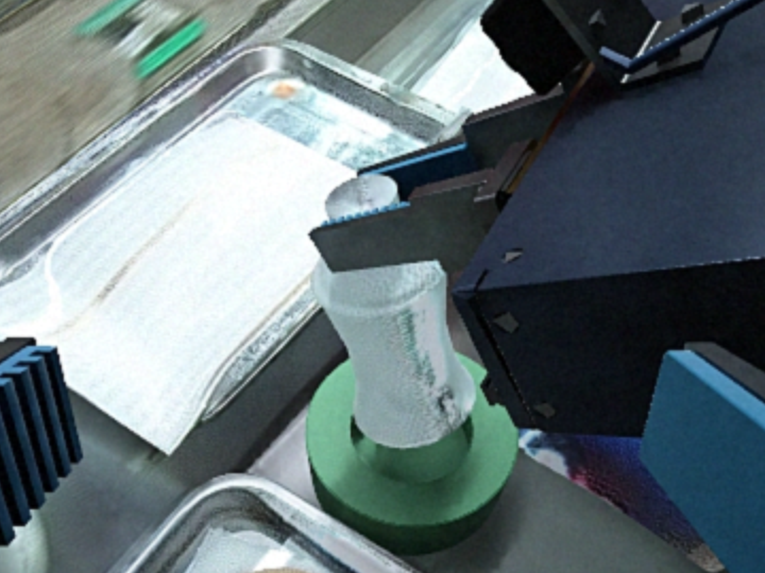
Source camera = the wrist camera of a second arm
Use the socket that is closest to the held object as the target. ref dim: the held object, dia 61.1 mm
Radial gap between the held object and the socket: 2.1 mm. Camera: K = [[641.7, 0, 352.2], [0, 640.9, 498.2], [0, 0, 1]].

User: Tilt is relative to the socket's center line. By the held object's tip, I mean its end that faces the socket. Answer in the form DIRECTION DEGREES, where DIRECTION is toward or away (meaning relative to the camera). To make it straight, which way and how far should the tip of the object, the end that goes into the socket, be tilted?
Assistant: away 6

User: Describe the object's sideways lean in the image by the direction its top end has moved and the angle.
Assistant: Left, 14°

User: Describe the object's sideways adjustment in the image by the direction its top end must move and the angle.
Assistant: Right, 14°
